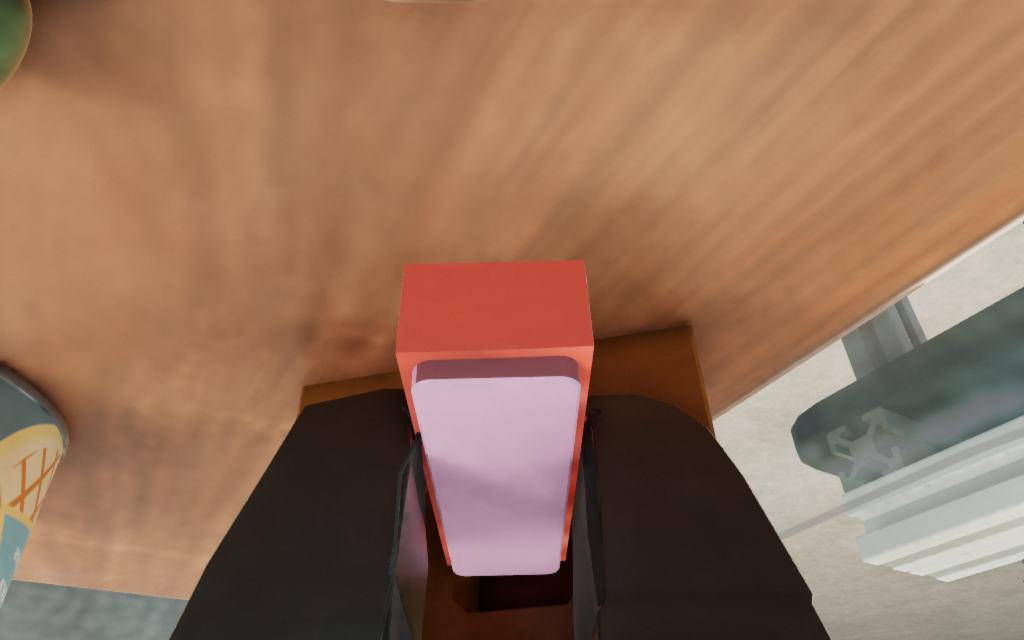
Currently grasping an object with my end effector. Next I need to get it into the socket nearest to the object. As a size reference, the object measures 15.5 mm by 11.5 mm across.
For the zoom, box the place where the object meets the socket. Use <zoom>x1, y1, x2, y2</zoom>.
<zoom>80, 120, 600, 640</zoom>
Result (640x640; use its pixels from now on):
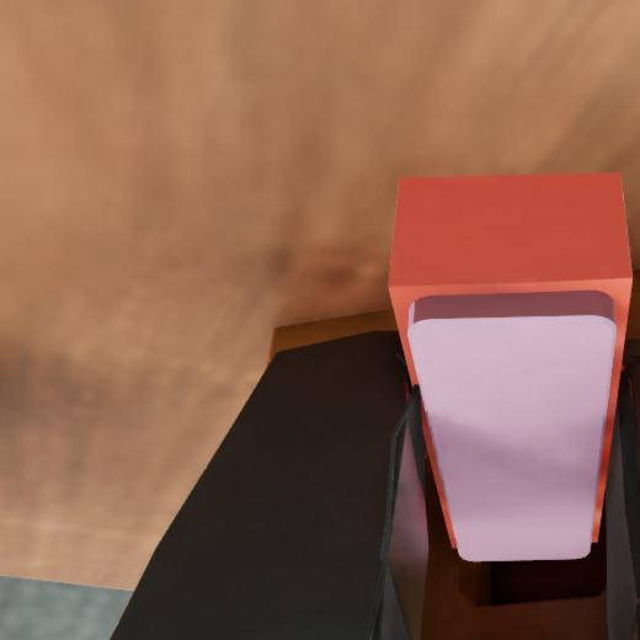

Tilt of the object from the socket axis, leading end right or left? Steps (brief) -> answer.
Leading end at (524, 511)
30 mm back along its center line: (517, 373)
If it were straight, that would be at (432, 383)
The difference has a component of 82.4 px right
At about 11.77 px/mm, that's 82.4 / 11.77 = 7.0 mm
Its rear end leans asin(7.0 / 30) = 13° that way, so its leading end points left
=> Left

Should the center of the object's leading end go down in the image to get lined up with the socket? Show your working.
Leading end at (524, 511), socket at (532, 540)
Gap along the axis ≈ 3.1 mm
Pushed straight in, it lands at (531, 520)
Its miss has a component of 19.9 px up in the image
Scale that way ≈ 8.98 px/mm
Offset = 19.9 / 8.98 = 2.2 mm
=> Yes

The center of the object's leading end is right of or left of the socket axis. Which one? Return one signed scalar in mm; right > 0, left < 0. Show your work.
Leading end at (524, 511), socket at (532, 540)
Gap along the axis ≈ 3.1 mm
Pushed straight in, it lands at (531, 520)
Its miss has a component of 1.3 px left
Scale that way ≈ 8.77 px/mm
Offset = 1.3 / 8.77 = 0.1 mm
=> -0.1

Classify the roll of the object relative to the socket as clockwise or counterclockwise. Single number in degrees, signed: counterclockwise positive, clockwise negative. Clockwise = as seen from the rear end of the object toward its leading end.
0

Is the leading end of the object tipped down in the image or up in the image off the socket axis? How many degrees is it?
Down, 1°

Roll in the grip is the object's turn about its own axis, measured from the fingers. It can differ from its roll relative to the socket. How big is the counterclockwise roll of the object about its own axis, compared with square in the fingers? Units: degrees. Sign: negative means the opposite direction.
1
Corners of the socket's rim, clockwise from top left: (461, 492), (604, 476), (612, 594), (457, 608)
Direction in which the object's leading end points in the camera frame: [0.01, 0.62, 0.79]
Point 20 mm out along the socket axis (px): (479, 470)
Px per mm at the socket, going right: 8.8
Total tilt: 14°
